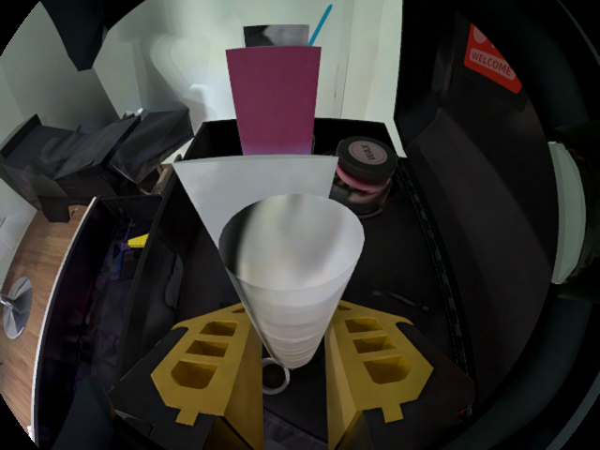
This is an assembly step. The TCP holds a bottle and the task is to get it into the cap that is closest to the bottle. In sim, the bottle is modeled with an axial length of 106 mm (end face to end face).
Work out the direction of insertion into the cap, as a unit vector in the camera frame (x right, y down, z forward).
[-0.02, 0.60, 0.80]
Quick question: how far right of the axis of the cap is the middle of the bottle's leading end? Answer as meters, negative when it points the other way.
0.013
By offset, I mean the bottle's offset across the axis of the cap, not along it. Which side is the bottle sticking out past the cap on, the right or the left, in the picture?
right
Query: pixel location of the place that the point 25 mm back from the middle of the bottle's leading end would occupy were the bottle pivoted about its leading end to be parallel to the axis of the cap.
x=290, y=352
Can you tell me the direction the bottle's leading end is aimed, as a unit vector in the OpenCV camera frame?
[-0.03, 0.72, 0.70]
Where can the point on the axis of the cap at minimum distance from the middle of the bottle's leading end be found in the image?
x=269, y=376
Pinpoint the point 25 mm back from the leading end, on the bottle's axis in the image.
x=291, y=344
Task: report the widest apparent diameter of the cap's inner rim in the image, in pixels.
31
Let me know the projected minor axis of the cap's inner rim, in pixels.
29
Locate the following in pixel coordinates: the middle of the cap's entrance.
x=270, y=376
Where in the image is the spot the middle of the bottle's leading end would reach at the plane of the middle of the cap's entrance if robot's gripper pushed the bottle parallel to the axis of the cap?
x=291, y=357
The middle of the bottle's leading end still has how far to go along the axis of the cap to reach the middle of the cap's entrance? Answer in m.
Hard to tell from nearly end-on: roughly 0.000 to 0.010 m. A side view would help.
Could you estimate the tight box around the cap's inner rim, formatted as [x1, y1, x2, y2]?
[254, 361, 285, 390]
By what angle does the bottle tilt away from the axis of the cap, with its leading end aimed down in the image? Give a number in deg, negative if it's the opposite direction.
9
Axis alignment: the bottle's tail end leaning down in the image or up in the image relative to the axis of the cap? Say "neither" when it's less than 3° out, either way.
Up
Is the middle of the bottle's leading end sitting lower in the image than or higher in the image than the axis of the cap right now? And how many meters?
0.013 m higher
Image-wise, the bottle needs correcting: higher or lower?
Lower
